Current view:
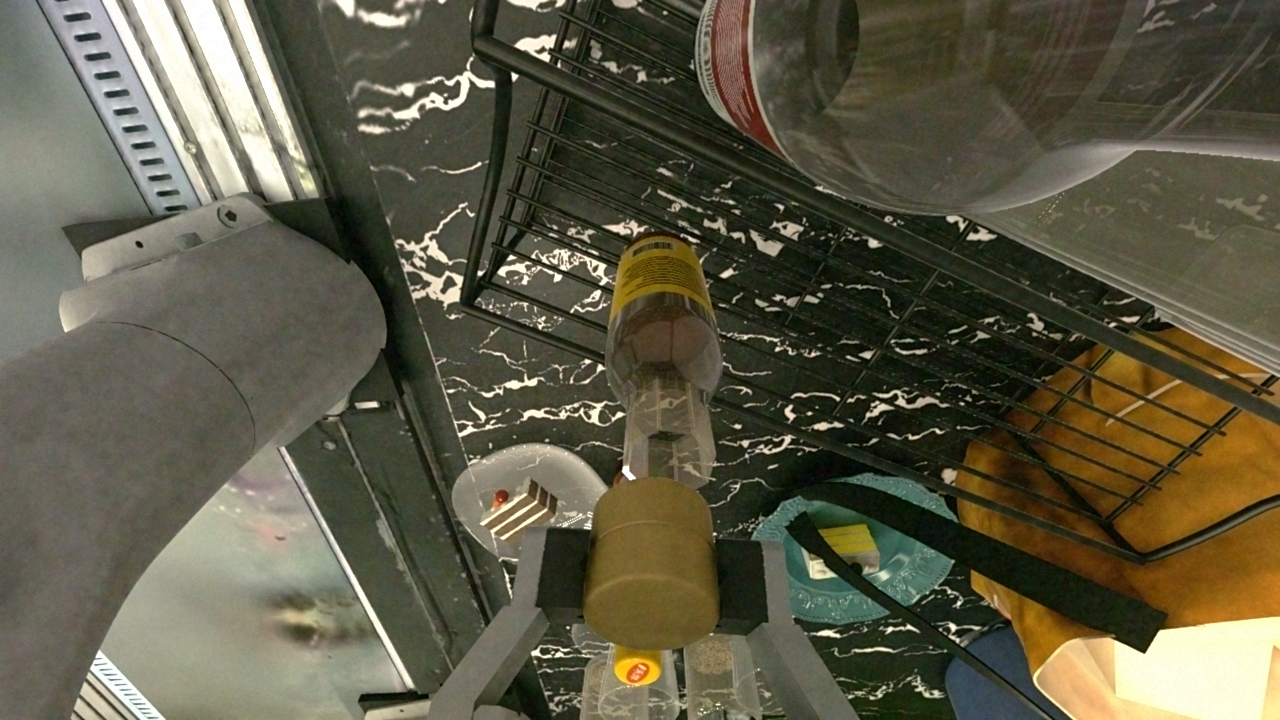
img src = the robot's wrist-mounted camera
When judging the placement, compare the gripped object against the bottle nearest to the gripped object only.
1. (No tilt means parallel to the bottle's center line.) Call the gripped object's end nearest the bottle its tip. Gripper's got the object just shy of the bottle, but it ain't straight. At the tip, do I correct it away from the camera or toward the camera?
Away

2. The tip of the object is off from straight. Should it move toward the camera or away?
away

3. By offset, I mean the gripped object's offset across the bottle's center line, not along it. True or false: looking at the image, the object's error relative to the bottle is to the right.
False

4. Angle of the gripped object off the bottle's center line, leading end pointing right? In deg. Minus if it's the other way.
1

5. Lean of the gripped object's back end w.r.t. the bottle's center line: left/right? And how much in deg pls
Left, 1 degree

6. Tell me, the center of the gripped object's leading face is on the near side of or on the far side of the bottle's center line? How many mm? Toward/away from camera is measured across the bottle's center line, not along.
Far side, 10.0 mm

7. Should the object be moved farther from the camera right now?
No
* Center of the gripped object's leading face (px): (651, 517)
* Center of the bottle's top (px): (668, 463)
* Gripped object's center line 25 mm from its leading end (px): (651, 612)
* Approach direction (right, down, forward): [0.02, -0.48, 0.88]
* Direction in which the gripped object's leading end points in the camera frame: [0.02, -0.56, 0.83]
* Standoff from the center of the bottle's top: 8.3 mm
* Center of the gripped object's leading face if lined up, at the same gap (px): (669, 486)
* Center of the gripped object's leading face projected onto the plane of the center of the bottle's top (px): (651, 493)
